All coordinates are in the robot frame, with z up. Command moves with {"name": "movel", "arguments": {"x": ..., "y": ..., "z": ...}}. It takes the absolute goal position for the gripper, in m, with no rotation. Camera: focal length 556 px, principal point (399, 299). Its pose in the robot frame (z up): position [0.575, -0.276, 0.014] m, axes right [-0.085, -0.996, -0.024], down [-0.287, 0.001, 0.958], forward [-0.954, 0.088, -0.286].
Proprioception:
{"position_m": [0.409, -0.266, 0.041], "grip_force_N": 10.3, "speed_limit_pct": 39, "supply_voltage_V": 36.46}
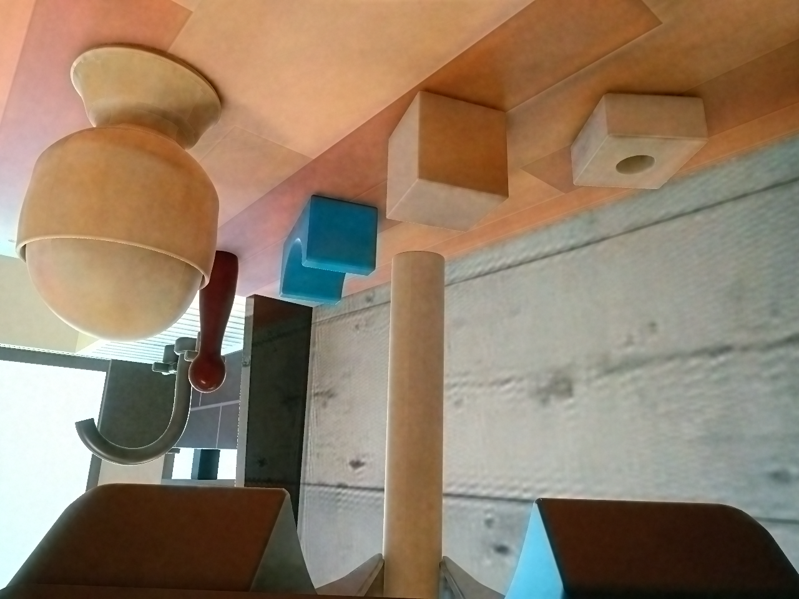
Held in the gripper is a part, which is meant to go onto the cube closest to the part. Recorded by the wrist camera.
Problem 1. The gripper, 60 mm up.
{"name": "movel", "arguments": {"x": 0.409, "y": -0.266, "z": 0.101}}
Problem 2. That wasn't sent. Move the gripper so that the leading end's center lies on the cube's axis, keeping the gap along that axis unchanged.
{"name": "movel", "arguments": {"x": 0.404, "y": -0.274, "z": 0.041}}
